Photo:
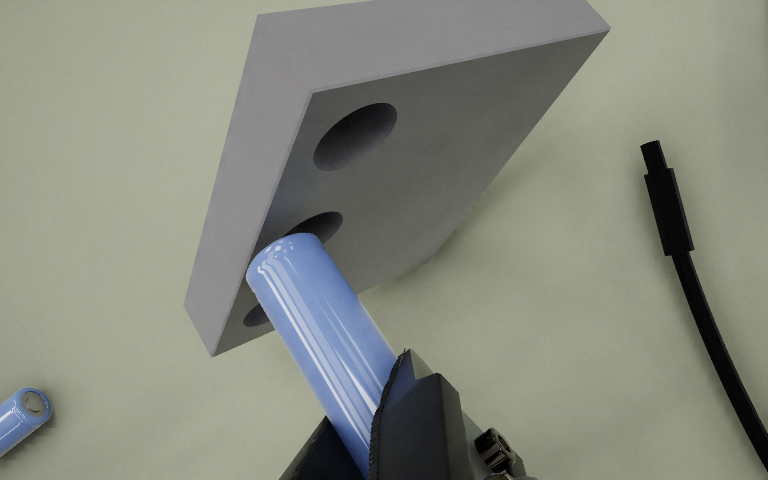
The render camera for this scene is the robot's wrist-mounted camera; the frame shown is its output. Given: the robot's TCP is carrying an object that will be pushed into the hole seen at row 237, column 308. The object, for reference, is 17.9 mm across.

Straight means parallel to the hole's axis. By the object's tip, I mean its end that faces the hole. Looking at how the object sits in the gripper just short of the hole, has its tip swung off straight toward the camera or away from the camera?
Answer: Its tip has swung 4° away from the camera.
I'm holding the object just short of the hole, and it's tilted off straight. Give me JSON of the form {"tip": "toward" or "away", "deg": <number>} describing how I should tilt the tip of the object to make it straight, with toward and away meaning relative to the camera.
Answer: {"tip": "toward", "deg": 4}
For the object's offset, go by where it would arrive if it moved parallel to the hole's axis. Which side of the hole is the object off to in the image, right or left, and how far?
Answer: Left, 7.5 mm
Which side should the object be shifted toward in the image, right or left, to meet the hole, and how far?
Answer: Right, 7.5 mm
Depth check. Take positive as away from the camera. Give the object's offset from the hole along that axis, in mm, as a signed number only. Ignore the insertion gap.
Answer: -12.9
